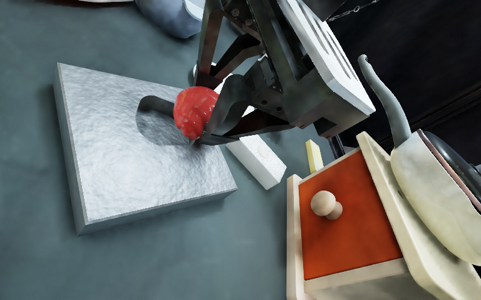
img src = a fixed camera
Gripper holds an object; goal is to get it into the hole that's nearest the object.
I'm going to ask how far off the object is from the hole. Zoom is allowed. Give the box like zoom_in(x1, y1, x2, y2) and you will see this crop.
zoom_in(90, 30, 270, 210)
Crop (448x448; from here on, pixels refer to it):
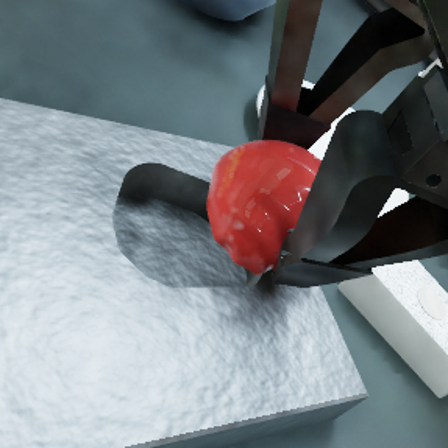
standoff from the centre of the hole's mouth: 8 mm
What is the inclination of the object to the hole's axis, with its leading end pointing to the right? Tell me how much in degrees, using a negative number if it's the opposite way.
-6
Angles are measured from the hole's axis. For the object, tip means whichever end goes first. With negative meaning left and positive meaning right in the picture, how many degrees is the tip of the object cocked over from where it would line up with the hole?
-6°
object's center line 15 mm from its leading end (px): [295, 199]
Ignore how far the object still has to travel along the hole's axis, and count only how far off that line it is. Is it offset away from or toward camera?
Away
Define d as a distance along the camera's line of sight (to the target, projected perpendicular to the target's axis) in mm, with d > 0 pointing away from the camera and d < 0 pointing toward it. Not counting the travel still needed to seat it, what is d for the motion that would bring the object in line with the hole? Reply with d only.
-17
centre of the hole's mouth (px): [194, 229]
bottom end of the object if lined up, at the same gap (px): [205, 214]
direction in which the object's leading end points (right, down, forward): [-0.70, 0.45, 0.56]
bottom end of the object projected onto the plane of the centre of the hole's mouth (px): [257, 236]
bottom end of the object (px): [269, 222]
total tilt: 6 degrees
